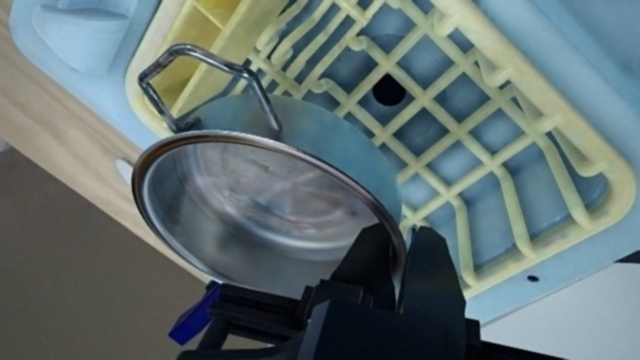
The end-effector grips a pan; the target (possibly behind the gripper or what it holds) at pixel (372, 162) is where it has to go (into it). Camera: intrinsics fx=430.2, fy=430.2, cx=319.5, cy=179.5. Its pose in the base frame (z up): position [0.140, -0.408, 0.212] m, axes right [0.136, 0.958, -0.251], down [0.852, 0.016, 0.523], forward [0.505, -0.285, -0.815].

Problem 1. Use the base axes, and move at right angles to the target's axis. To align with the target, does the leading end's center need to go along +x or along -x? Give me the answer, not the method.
+x

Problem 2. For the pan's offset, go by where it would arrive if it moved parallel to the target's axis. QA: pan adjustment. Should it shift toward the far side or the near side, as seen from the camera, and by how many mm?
Near side, 13.1 mm

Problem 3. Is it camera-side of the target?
No.

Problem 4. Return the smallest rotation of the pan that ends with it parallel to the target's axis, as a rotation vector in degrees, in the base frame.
[-3, -15, 0]

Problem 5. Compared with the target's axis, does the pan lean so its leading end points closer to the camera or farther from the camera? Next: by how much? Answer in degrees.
Closer, 14.2°

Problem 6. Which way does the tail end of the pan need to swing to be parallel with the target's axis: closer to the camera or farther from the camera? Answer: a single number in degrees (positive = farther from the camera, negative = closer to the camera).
-14.2

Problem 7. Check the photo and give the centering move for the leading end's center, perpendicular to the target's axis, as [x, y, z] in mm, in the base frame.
[1.4, 30.7, 0.0]

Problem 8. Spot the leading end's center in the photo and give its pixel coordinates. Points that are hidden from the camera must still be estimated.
(289, 180)

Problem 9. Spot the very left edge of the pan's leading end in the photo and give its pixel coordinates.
(188, 142)

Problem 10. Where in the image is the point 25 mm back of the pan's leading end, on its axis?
(269, 230)

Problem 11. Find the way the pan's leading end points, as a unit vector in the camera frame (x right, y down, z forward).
[0.26, -0.72, 0.65]

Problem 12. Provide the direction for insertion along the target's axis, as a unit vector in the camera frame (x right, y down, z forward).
[0.25, -0.52, 0.81]

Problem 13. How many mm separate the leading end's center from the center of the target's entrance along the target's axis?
18.0 mm

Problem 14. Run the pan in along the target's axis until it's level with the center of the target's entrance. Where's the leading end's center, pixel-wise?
(302, 159)
